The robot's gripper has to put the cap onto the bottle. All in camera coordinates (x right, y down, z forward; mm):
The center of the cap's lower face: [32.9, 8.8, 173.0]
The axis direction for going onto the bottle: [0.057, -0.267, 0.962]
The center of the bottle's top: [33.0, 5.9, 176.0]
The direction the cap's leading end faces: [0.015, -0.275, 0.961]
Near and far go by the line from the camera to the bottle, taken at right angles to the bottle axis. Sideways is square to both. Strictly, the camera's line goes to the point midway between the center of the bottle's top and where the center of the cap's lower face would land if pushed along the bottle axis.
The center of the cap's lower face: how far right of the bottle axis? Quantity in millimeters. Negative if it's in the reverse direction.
-0.8

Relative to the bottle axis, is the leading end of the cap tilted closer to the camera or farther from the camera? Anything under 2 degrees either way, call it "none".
none

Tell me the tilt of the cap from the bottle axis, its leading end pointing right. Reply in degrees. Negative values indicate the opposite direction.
-2

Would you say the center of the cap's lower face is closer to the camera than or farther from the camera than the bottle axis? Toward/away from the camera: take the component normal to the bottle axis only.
farther
